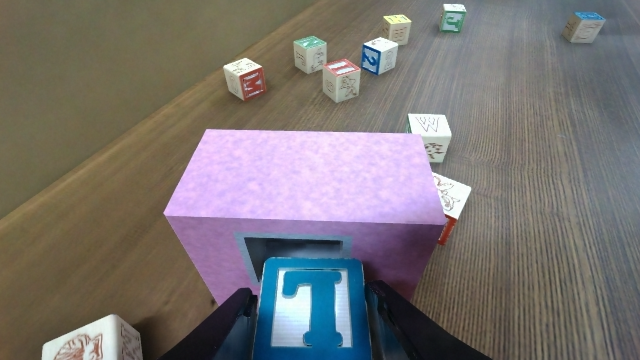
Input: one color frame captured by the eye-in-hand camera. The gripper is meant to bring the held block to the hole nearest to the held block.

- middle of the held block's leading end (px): (312, 279)
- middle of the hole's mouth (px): (296, 263)
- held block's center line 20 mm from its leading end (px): (312, 341)
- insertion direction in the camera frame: [0.05, -0.71, 0.70]
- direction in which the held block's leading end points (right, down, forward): [0.00, -0.72, 0.69]
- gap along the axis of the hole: 4 mm
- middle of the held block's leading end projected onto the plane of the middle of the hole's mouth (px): (313, 269)
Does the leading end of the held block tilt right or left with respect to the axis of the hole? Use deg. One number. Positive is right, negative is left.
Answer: -3
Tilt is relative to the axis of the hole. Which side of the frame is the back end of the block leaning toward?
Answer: Right
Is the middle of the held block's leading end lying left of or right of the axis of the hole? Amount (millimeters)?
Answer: right, 6 mm
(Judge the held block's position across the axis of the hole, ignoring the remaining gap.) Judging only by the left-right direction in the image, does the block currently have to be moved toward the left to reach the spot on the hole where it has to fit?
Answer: Yes
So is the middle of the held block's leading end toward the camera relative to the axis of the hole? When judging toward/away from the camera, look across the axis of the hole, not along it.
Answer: no
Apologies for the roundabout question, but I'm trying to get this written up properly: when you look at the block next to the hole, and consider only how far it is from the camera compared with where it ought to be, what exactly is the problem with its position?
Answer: It's too far from the camera
